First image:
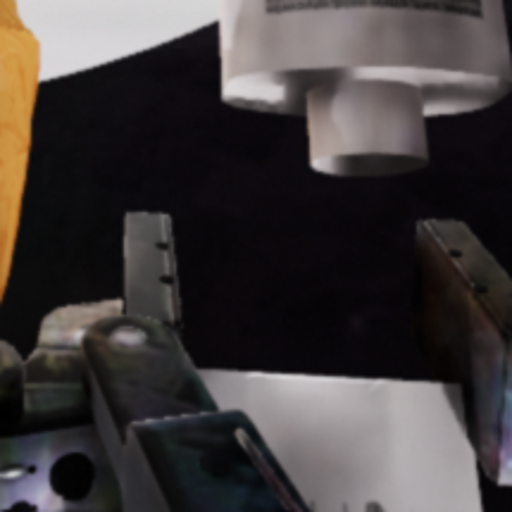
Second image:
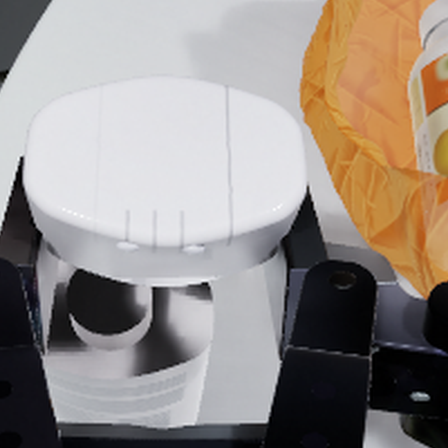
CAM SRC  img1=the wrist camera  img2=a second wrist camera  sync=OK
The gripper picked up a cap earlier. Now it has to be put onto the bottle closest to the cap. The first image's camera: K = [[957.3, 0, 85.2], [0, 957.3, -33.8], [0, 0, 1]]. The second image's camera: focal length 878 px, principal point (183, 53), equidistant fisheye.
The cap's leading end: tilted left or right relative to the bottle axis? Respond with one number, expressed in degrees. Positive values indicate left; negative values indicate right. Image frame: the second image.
+1
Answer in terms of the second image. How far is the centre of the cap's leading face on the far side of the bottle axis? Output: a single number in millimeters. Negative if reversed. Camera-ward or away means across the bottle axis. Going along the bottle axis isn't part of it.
+5.1
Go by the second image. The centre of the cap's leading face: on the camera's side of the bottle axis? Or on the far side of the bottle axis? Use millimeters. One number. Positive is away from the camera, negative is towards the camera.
+5.1
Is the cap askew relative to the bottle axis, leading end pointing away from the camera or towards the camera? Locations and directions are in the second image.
away
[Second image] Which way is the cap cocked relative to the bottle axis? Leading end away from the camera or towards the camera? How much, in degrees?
2° away
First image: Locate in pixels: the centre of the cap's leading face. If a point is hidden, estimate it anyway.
(304, 377)
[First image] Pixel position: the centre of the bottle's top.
(369, 165)
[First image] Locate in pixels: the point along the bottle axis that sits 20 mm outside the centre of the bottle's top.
(381, 298)
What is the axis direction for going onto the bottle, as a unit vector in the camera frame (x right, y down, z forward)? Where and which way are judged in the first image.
[0.03, -0.92, 0.40]
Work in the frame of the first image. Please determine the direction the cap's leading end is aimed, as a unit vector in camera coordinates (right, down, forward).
[0.05, -0.91, 0.42]
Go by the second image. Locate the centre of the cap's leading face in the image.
(162, 206)
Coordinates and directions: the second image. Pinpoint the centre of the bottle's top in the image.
(108, 294)
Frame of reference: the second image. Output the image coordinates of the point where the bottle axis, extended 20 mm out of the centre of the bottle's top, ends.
(103, 259)
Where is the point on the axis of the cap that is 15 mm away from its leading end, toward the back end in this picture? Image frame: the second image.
(165, 169)
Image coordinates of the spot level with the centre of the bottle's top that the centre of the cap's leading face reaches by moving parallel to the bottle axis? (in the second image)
(161, 269)
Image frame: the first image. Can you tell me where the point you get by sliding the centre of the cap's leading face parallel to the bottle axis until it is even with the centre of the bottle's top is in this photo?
(292, 171)
